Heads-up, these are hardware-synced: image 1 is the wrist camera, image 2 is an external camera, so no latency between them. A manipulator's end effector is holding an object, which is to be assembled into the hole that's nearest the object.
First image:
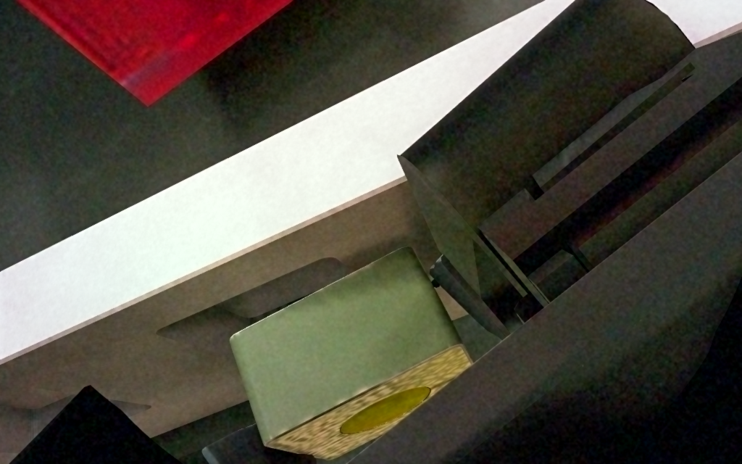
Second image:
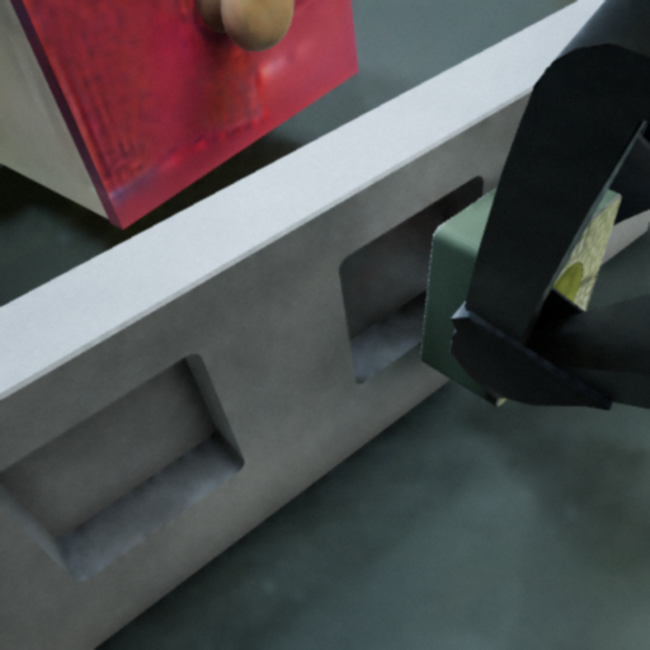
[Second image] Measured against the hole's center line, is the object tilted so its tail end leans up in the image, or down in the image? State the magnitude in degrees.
Up, 5.9°
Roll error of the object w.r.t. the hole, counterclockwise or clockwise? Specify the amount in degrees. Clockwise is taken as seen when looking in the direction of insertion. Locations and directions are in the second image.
Clockwise, 7.6°
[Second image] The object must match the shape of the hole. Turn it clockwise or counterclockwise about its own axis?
Counterclockwise
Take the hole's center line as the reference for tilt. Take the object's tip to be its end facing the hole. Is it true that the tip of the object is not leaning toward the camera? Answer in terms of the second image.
No
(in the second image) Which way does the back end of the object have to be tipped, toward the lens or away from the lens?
Toward the lens
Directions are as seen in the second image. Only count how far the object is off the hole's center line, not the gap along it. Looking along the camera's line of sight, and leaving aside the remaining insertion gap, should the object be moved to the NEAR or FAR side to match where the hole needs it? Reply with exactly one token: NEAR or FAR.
NEAR
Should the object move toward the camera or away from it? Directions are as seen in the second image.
toward
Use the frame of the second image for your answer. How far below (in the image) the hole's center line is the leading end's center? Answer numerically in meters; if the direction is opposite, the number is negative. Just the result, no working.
-0.0113
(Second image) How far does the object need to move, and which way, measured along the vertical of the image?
11.3 mm toward the bottom
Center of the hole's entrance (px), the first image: (288, 318)
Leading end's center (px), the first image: (346, 317)
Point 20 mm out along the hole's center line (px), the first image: (308, 409)
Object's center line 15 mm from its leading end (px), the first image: (374, 383)
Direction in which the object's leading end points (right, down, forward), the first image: [-0.39, -0.80, 0.46]
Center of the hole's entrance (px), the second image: (417, 284)
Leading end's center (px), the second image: (476, 263)
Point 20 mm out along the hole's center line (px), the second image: (483, 331)
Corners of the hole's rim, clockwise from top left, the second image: (337, 262), (484, 171), (477, 301), (356, 387)
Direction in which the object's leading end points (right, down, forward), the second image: [-0.72, -0.46, 0.53]
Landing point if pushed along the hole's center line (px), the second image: (459, 252)
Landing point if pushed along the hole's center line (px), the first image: (340, 294)
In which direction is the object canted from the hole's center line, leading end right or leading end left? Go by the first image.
Left
